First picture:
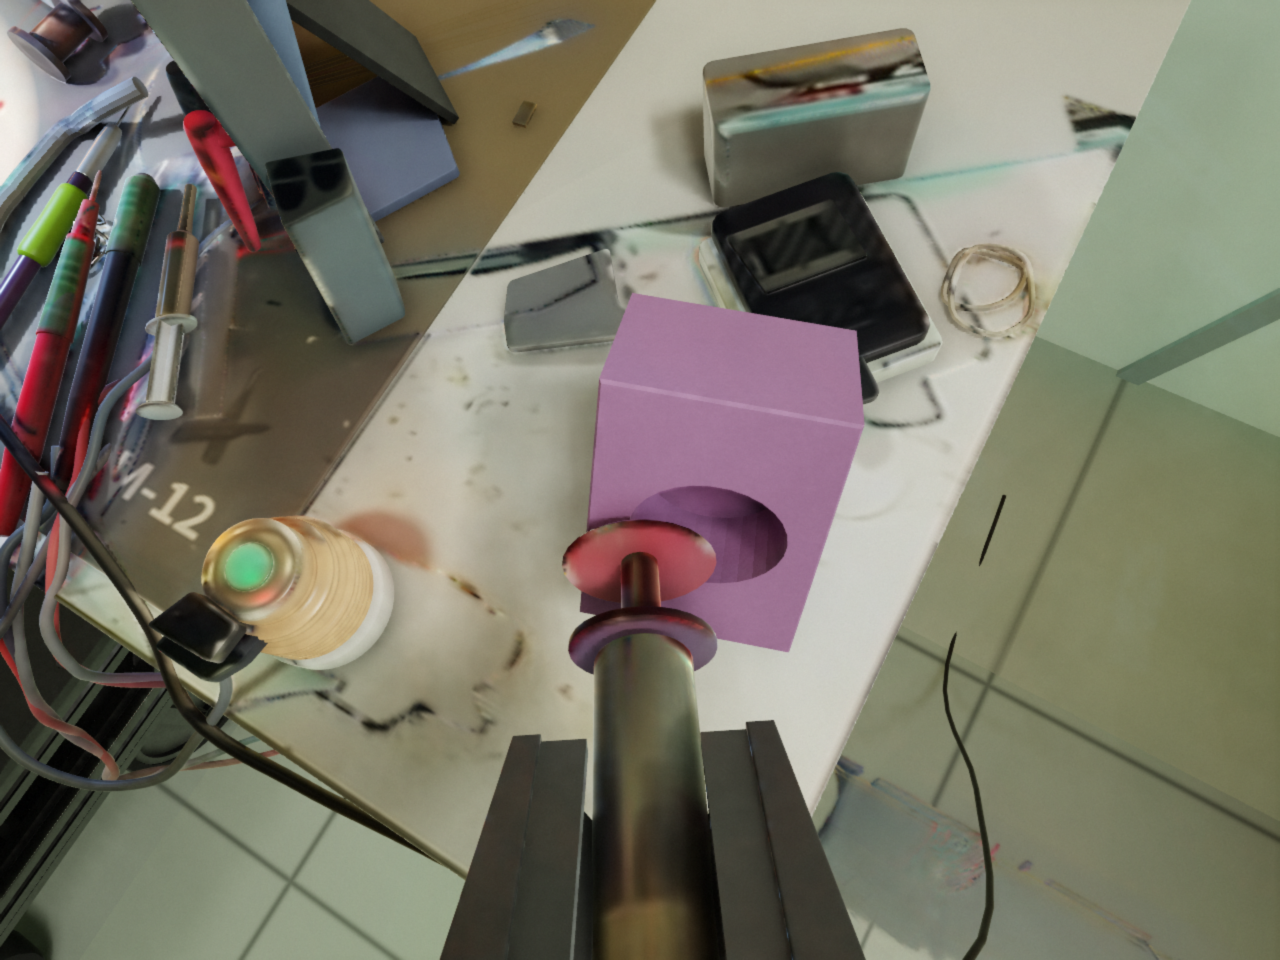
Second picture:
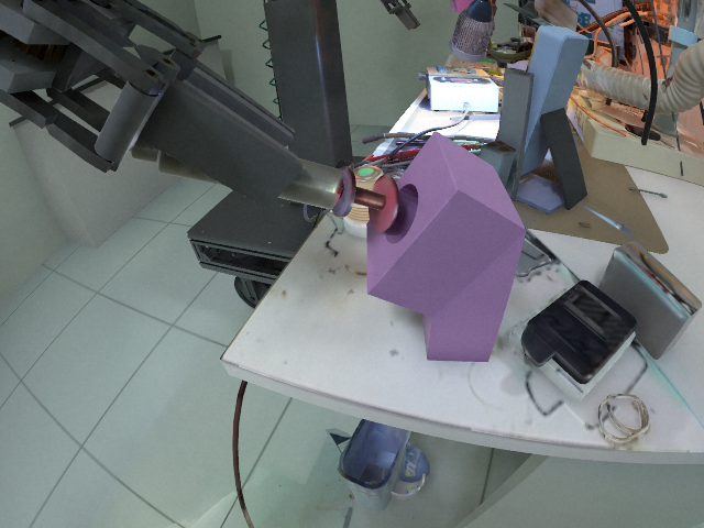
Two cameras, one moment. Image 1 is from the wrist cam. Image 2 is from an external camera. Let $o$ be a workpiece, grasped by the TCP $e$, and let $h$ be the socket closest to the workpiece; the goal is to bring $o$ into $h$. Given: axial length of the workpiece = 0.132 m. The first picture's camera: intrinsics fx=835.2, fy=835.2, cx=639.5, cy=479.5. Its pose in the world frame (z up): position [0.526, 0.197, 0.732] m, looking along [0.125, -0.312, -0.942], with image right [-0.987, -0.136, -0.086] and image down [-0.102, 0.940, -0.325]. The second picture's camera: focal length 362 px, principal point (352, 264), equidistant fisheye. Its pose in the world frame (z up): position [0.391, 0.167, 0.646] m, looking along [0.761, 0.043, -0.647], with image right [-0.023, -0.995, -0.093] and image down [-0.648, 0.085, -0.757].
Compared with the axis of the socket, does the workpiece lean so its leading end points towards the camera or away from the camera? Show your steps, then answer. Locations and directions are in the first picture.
If it were straight, the workpiece would be seen about 44° from end-on
It's seen about 47° from end-on
Its rear end leans 47 - 44 = 3° away from the camera, so its leading end points towards the camera
So: towards
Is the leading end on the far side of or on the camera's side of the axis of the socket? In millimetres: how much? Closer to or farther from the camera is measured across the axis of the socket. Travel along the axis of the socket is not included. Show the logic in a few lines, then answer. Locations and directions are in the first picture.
The first picture: leading end at (639, 556), socket at (706, 536)
The second picture: leading end at (386, 203), socket at (400, 212)
Let g be the gap along the axis, d the offset away from the first picture's camera, and s the offset to the right in the first picture
s ≈ -13.8 mm
In the first picture it looks 6.7 mm out along the axis: 0.67 g + 0.74 d + 0.04 s = 6.7
In the second picture it looks -1.3 mm across the axis (down is positive): 0.85 d + 0.53 s = -1.3
Solving: g = 3.0 mm, d = 7.1 mm
So: far side, 7.1 mm
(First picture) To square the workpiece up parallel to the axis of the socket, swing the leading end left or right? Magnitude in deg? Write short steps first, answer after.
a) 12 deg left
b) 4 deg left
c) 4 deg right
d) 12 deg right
Leading end at (639, 556)
50 mm back along its center line: (648, 764)
If it were straight, that would be at (592, 750)
The difference has a component of 56.6 px right
At about 5.66 px/mm, that's 56.6 / 5.66 = 10.0 mm
Its rear end leans asin(10.0 / 50) = 12° that way, so its leading end points left
So: d
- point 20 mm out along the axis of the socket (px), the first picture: (697, 602)
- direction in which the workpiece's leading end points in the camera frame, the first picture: [-0.03, -0.67, 0.74]
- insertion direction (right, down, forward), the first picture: [0.16, -0.61, 0.78]
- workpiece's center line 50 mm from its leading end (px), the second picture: (291, 178)
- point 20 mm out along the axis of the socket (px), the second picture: (363, 195)
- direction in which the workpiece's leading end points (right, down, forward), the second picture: [0.89, 0.16, 0.42]
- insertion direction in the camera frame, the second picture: [0.88, 0.34, 0.32]
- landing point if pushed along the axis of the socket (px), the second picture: (391, 205)
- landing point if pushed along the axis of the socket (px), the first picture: (641, 547)
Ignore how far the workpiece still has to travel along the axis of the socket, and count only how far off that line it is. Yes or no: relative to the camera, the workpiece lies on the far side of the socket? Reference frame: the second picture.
Yes
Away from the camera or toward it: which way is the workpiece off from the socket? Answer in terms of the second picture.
away
